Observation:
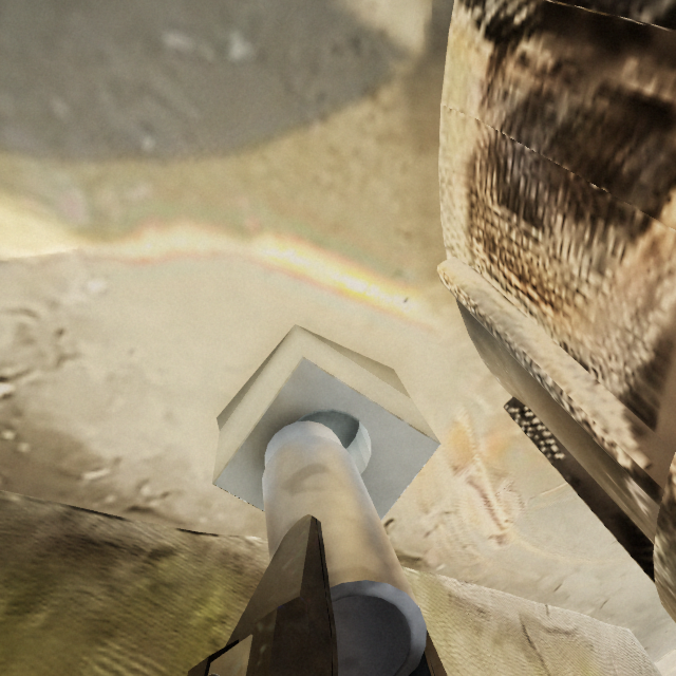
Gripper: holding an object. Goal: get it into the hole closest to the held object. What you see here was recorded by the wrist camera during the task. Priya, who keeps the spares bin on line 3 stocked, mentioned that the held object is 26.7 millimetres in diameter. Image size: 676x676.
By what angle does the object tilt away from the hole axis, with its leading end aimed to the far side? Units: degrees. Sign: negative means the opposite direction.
2
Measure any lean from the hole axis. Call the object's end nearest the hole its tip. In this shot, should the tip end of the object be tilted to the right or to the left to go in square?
It should be tilted to the right.
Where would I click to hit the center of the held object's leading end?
(304, 457)
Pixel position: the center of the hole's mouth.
(326, 451)
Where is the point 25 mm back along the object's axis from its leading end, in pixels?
(314, 498)
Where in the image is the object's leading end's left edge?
(265, 466)
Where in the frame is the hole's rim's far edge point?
(333, 491)
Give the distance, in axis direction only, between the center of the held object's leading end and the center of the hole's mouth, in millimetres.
3
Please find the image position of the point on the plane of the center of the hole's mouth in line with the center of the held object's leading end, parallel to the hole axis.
(303, 453)
